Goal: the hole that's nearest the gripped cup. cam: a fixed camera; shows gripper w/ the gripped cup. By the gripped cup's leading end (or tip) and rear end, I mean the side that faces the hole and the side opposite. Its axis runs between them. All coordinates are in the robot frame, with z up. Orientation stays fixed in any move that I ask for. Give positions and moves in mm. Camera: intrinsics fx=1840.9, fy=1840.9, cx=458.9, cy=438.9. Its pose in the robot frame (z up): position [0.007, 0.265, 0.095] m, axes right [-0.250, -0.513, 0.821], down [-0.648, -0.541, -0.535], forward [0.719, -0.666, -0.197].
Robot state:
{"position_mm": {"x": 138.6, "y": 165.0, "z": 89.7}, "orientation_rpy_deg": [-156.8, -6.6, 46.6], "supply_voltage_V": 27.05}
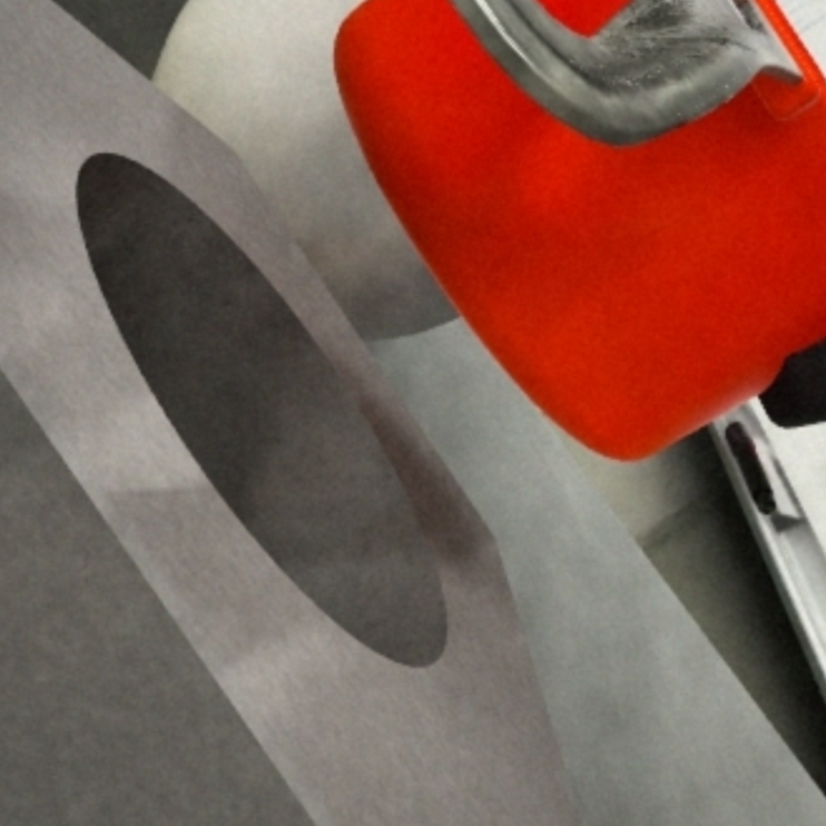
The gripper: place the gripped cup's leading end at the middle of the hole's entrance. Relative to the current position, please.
{"x": -14.4, "y": 9.9, "z": -21.0}

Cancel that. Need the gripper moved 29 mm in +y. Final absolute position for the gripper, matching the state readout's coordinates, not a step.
{"x": 138.6, "y": 194.0, "z": 89.7}
